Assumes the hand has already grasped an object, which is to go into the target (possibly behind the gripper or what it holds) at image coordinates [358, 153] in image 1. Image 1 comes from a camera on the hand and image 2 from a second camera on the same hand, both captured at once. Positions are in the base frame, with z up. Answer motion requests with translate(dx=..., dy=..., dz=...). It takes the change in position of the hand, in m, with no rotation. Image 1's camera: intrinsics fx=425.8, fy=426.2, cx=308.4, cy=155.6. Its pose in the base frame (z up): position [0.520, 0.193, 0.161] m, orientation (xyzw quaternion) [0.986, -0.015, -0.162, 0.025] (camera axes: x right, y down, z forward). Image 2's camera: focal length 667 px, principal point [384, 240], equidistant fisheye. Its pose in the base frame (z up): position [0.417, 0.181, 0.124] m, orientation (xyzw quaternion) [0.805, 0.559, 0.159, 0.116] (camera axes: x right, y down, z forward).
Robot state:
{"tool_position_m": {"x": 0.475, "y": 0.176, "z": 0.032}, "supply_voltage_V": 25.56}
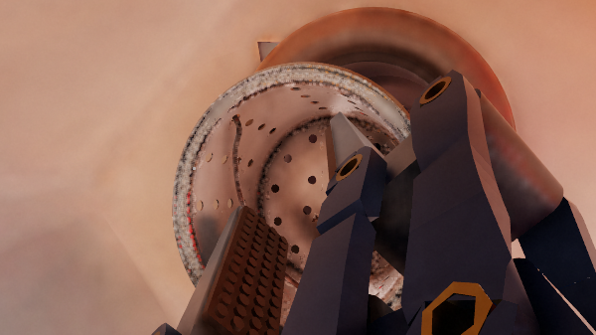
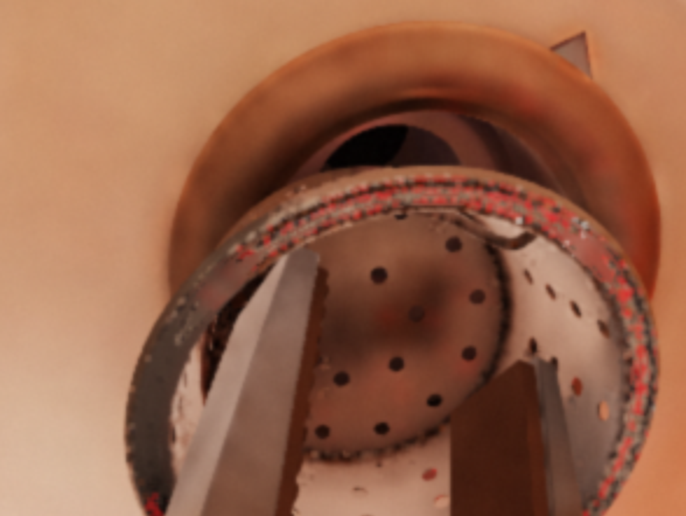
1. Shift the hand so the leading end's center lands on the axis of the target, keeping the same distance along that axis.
translate(dx=0.006, dy=0.016, dz=0.000)
